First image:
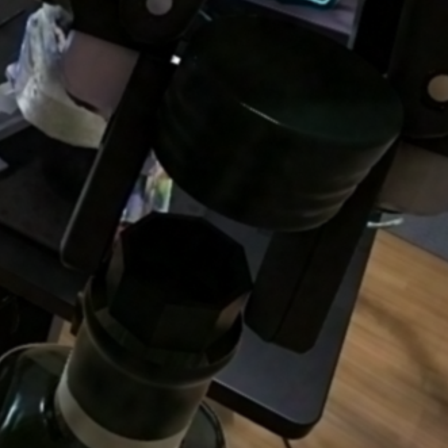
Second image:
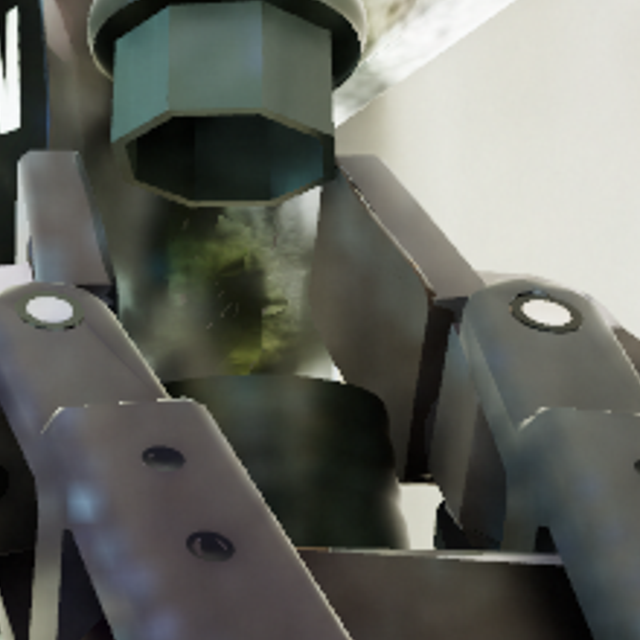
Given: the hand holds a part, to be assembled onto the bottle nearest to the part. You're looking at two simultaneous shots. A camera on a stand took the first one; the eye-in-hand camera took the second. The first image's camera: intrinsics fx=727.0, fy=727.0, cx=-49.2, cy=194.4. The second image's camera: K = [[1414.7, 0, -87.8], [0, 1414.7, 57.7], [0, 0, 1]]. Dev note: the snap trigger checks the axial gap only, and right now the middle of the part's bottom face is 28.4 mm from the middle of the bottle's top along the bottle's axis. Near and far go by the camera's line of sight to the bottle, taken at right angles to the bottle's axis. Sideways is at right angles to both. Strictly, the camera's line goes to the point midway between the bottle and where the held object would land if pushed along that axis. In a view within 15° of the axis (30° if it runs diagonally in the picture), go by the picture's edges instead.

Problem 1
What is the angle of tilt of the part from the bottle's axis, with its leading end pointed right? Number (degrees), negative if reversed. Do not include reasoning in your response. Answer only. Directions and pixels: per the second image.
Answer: -6
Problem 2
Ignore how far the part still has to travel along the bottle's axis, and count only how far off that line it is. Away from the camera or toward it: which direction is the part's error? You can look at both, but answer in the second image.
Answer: Away from the camera.
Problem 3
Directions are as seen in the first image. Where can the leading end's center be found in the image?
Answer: (243, 159)
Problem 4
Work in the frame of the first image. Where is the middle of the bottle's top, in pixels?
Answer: (185, 257)
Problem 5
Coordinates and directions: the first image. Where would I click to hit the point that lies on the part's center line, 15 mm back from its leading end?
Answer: (289, 84)
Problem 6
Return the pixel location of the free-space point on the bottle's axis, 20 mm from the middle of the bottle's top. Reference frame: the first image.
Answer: (219, 180)
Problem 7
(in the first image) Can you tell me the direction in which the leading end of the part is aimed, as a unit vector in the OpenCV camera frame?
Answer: [-0.17, 0.69, 0.70]
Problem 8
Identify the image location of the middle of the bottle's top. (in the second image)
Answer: (224, 160)
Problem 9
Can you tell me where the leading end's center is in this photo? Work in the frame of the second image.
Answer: (232, 420)
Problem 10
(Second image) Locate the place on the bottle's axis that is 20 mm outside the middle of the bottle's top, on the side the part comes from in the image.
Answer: (224, 329)
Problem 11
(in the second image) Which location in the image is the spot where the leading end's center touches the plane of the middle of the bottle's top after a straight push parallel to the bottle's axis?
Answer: (232, 177)
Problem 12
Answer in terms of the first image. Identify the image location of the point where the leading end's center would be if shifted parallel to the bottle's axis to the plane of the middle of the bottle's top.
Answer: (191, 274)
